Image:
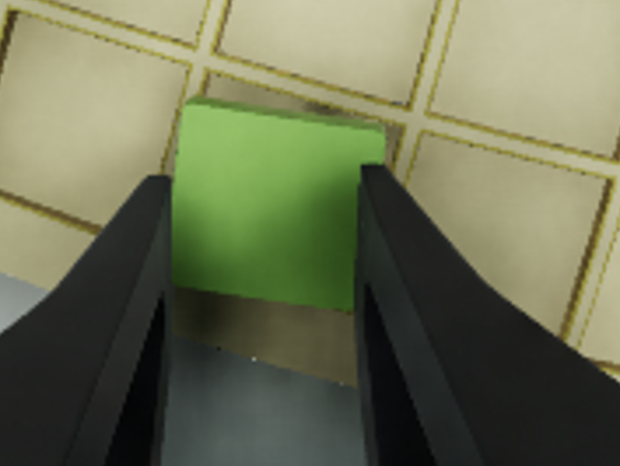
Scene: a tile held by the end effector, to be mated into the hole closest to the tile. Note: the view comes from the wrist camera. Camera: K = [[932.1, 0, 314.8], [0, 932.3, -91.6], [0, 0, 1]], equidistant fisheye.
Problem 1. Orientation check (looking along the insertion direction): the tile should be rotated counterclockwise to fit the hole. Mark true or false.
False

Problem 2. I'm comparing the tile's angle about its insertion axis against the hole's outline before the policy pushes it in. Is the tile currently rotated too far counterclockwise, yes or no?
Yes.

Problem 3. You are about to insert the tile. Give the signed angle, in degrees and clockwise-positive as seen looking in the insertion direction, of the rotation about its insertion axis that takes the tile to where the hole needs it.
+7°

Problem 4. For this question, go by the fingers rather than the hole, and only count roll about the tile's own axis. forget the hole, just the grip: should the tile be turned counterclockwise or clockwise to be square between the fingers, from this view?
counterclockwise

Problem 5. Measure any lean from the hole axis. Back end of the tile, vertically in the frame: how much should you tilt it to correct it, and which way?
12°, up

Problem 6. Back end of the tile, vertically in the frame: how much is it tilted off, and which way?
12°, down

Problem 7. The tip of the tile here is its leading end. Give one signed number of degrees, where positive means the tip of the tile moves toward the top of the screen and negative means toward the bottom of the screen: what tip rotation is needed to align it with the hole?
-12
